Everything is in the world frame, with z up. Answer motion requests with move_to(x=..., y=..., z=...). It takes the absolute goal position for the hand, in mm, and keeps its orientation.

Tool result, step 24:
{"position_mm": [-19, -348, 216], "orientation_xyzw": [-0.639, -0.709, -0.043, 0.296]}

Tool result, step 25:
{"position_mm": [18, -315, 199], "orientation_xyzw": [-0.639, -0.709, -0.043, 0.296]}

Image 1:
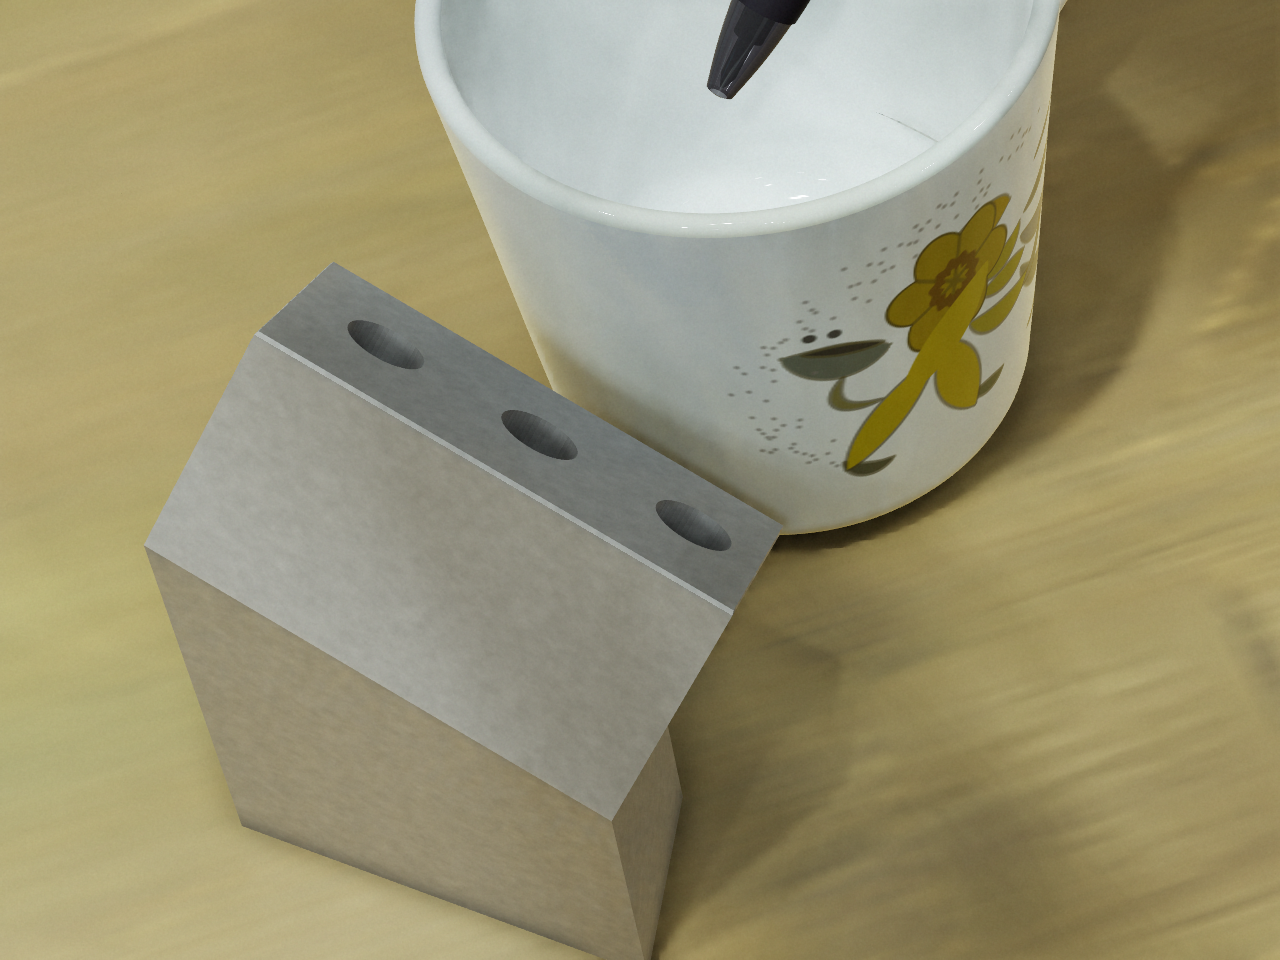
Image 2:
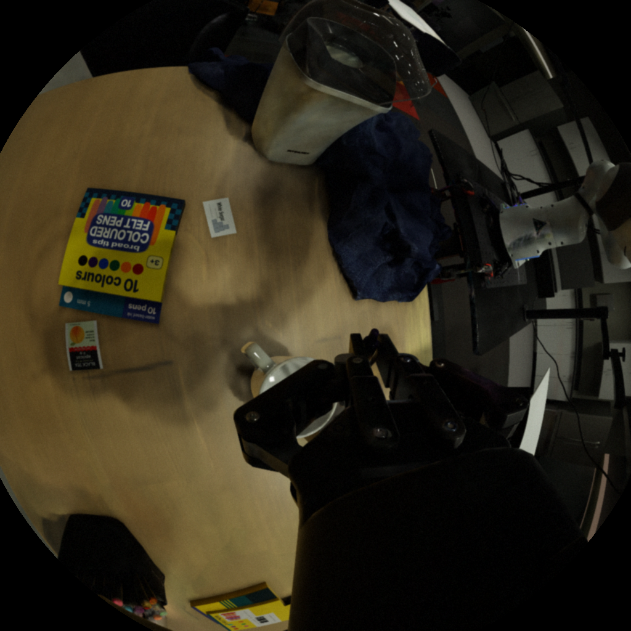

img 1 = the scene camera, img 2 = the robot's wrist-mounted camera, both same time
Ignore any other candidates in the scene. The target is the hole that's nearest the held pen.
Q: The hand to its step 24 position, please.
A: move_to(x=-19, y=-348, z=216)
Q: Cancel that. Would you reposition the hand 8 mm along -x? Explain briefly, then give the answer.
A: Now at [18, -315, 199]
Move by [-8, 0, 0]
x: 18 - 8 = 10
y: -315 + 0 = -315
z: 199 + 0 = 199
So: move_to(x=10, y=-315, z=199)
